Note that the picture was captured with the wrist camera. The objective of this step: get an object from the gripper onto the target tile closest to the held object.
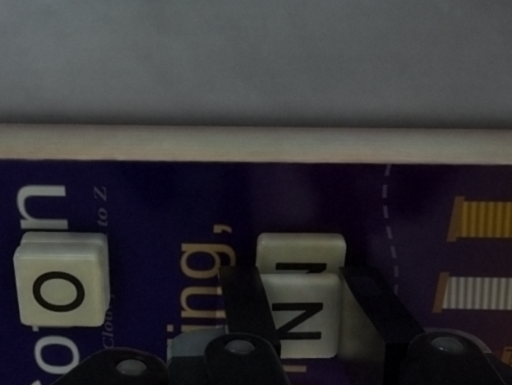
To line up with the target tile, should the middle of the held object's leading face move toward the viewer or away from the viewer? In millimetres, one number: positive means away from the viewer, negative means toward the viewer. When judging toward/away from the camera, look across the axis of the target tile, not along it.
-7
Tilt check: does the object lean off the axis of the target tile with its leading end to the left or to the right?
left
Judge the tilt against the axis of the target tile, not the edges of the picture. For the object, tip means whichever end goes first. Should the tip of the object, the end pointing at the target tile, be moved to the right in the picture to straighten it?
Yes
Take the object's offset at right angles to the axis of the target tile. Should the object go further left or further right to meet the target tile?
right
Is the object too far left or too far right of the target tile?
left
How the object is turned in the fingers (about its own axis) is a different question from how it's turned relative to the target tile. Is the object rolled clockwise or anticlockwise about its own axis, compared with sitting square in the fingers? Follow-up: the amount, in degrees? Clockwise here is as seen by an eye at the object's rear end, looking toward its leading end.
anticlockwise, 0.8°
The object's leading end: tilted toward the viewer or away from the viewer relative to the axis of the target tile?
away
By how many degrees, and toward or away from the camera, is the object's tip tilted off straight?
8.8 degrees, away from the camera.
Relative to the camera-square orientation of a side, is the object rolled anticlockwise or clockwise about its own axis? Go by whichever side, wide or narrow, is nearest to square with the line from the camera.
clockwise
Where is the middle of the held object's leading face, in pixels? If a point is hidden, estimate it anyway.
(293, 312)
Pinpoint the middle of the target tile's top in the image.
(299, 279)
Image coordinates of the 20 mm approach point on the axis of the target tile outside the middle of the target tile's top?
(310, 332)
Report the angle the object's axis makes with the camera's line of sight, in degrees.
26.4°
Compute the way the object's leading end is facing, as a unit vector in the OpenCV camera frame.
[0.00, -0.35, 0.94]
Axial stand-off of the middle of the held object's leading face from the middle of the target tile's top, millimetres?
2 mm
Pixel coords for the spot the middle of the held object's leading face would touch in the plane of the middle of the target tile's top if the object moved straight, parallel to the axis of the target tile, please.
(292, 307)
